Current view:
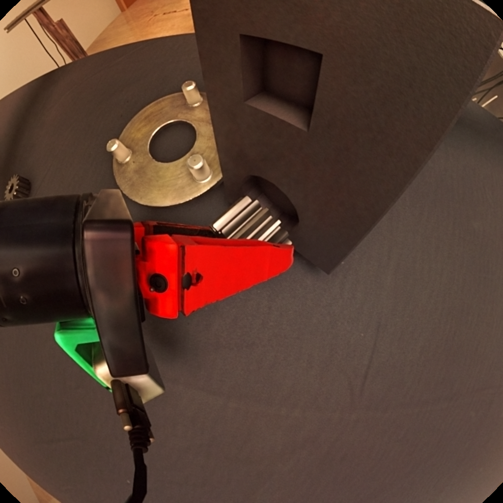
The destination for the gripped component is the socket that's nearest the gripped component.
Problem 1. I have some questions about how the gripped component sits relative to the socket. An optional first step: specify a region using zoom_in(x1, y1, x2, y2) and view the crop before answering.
zoom_in(210, 140, 330, 260)
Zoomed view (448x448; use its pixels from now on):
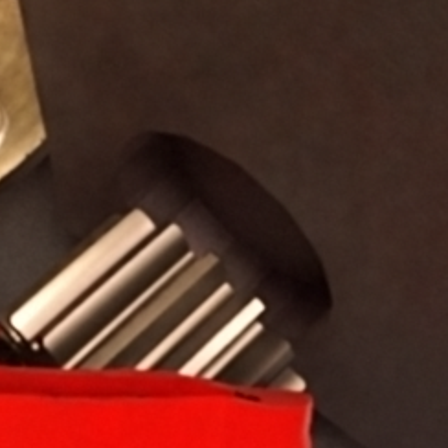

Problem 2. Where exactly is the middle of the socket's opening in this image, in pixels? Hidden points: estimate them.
(219, 240)

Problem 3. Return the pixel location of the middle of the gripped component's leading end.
(205, 314)

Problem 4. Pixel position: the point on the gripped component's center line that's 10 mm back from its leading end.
(160, 355)

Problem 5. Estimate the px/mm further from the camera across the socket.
2.8

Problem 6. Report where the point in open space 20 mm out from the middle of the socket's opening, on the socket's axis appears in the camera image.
(136, 326)

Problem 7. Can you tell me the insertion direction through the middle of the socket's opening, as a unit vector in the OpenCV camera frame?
[0.65, -0.71, 0.26]

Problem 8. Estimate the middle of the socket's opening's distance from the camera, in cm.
14.0 cm

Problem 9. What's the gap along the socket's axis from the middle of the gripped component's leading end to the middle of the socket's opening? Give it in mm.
9.3 mm

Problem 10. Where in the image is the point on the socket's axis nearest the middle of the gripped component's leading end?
(182, 279)

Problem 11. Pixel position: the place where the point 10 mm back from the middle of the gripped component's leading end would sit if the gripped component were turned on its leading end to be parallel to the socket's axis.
(164, 357)

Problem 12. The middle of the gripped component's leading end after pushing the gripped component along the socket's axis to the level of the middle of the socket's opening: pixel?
(241, 275)

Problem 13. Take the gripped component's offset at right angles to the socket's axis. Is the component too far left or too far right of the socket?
right

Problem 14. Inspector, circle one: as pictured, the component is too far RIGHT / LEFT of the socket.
Right

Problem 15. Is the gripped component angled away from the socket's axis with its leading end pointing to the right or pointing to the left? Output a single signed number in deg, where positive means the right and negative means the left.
4

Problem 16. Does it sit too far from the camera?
Yes.

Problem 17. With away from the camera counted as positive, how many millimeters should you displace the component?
-3.8 mm

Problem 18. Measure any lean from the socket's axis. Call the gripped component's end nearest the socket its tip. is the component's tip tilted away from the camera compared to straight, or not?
no

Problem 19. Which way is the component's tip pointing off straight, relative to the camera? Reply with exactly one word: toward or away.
toward
